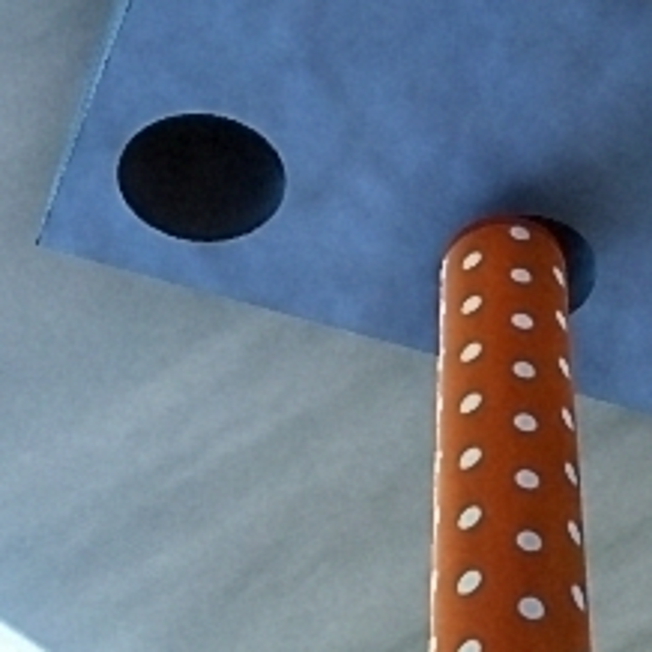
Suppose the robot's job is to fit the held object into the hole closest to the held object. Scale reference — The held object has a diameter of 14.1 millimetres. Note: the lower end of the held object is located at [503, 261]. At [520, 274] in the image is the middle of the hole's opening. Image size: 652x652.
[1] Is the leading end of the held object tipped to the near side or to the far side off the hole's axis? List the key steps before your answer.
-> Leading end at [503, 261]
50 mm back along its center line: [509, 600]
If it were straight, that would be at [522, 621]
The difference has a component of 21.8 px to the near side
At about 6.94 px/mm, that's 21.8 / 6.94 = 3.1 mm
Its rear end leans asin(3.1 / 50) = 4° that way, so its leading end points to the far side
Final answer: far side

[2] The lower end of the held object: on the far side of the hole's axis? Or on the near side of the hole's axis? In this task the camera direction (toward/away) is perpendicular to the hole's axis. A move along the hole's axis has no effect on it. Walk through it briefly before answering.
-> Leading end at [503, 261], hole at [520, 274]
Gap along the axis ≈ 3.2 mm
Pushed straight in, it lands at [502, 243]
Its miss has a component of 32.2 px to the near side
Scale that way ≈ 6.39 px/mm
Offset = 32.2 / 6.39 = 5.0 mm
Final answer: near side

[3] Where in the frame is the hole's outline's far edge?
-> [523, 330]
